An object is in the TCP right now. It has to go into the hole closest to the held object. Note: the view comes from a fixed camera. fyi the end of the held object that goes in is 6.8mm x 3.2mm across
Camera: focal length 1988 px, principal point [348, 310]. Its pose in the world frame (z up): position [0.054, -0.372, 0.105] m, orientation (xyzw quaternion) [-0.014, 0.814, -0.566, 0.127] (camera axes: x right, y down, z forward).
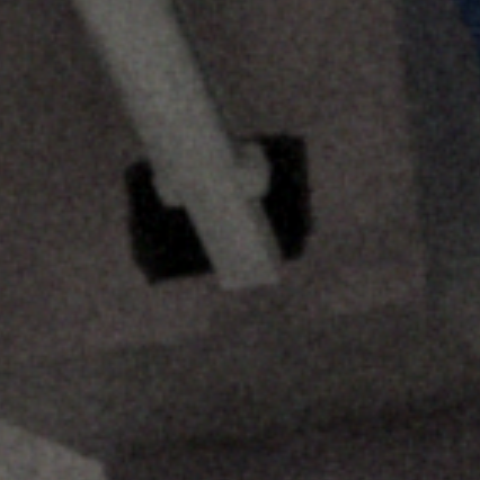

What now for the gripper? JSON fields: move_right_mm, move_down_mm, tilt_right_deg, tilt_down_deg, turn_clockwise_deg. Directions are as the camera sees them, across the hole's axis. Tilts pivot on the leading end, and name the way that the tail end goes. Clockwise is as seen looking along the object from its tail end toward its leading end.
{"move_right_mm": -3.4, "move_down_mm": -5.5, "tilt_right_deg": 1, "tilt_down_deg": 24, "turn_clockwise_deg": -2}
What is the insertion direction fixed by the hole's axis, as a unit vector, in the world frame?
[0.00, -0.83, -0.56]
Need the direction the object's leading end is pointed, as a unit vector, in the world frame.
[0.01, -0.53, -0.85]
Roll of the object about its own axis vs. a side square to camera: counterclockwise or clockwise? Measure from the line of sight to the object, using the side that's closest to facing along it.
Clockwise
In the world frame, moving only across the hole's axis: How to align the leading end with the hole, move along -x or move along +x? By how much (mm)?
3.1 mm +x
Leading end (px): [253, 271]
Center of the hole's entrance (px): [218, 207]
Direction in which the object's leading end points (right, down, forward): [0.24, 0.60, 0.77]
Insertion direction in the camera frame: [0.24, 0.23, 0.94]
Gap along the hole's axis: 2.9 mm
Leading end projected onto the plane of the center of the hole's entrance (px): [265, 281]
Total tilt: 23.5°
